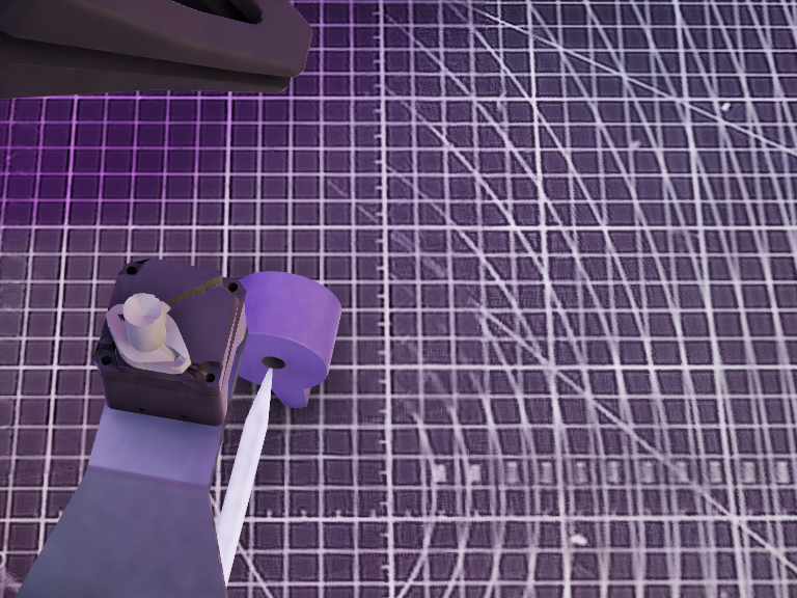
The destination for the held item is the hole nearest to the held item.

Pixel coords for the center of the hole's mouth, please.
[273, 362]
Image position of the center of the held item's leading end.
[270, 369]
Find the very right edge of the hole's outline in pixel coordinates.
[285, 365]
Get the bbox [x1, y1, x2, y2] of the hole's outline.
[262, 356, 285, 368]
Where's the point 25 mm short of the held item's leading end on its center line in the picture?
[252, 441]
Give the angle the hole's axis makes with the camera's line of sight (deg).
61.9
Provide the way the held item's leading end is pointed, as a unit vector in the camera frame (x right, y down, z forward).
[0.17, -0.78, 0.60]
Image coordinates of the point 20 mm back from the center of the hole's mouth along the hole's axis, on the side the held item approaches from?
[259, 423]
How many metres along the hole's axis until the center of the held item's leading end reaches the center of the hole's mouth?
0.0030 m
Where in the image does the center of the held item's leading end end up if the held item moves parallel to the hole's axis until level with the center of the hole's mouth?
[272, 360]
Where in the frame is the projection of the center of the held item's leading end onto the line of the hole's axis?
[271, 371]
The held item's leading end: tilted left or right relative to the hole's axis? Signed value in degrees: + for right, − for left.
1.0
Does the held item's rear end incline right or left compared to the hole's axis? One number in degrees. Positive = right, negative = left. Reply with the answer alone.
-1.0
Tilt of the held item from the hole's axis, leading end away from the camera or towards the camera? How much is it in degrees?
6.5° away
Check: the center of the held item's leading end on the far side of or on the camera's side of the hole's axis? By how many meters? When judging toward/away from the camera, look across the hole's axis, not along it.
0.0015 m to the camera's side
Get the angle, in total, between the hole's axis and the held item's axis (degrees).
6.6
